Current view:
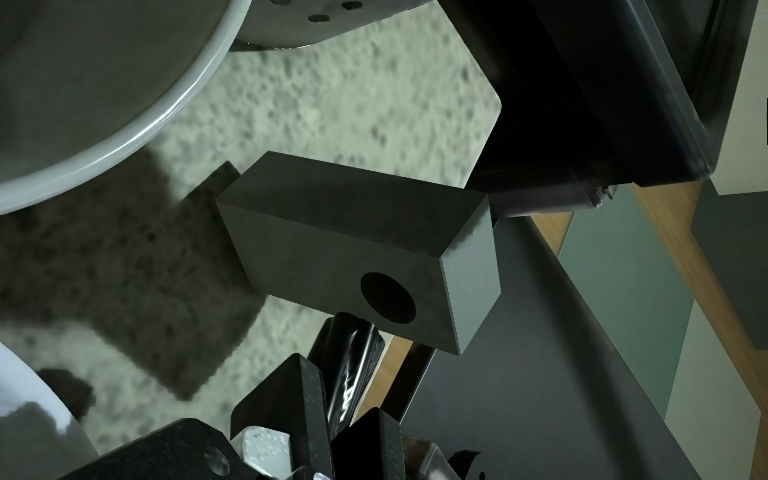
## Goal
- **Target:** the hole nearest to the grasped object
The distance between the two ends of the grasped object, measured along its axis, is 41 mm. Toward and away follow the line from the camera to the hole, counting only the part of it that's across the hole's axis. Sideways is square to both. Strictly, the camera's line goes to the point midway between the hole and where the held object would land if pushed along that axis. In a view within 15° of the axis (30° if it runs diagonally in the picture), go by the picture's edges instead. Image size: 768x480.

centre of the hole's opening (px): (388, 298)
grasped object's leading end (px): (356, 330)
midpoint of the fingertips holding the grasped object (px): (318, 421)
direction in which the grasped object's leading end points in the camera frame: [0.35, -0.72, 0.60]
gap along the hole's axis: 20.8 mm
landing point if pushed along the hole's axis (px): (400, 274)

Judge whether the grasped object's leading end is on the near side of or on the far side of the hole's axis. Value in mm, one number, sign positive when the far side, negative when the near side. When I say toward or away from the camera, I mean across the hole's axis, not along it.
-12.6

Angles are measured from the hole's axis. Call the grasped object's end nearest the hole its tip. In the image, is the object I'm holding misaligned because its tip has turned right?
No
